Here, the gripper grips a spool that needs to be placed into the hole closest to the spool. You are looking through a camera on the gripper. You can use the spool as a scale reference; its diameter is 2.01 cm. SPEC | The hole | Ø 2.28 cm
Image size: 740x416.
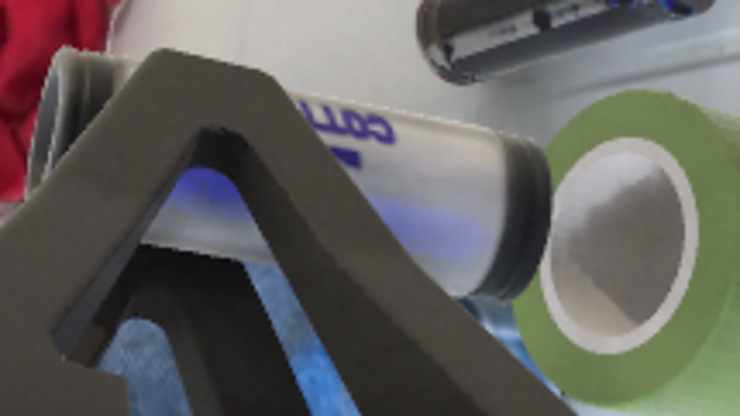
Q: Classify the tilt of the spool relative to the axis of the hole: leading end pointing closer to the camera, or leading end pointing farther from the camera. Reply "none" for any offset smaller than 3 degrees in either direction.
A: closer

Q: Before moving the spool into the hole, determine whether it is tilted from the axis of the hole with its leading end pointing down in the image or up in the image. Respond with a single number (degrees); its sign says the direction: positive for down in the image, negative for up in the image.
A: -4

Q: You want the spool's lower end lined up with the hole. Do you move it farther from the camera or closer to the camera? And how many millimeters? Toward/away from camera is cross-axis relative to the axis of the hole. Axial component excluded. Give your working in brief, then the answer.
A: Leading end at (515, 219), hole at (614, 243)
Gap along the axis ≈ 15.8 mm
Pushed straight in, it lands at (613, 245)
Its miss has a component of 0.0 px farther from the camera
Scale that way ≈ 5.77 px/mm
Offset = 0.0 / 5.77 = 0.0 mm
So: 0.0 mm

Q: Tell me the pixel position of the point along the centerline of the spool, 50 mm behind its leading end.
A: (105, 144)

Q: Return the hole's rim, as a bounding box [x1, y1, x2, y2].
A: [550, 152, 684, 337]

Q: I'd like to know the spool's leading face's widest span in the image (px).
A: 167 px

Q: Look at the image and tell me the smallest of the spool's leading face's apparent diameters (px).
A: 72 px

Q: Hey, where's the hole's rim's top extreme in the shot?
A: (635, 153)

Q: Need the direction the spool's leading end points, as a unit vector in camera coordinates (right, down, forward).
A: [0.96, 0.20, 0.21]

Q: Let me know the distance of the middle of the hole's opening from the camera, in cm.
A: 20.3 cm

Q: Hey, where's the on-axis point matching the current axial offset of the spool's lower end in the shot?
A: (515, 217)

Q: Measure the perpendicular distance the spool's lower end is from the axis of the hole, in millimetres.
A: 0.2 mm
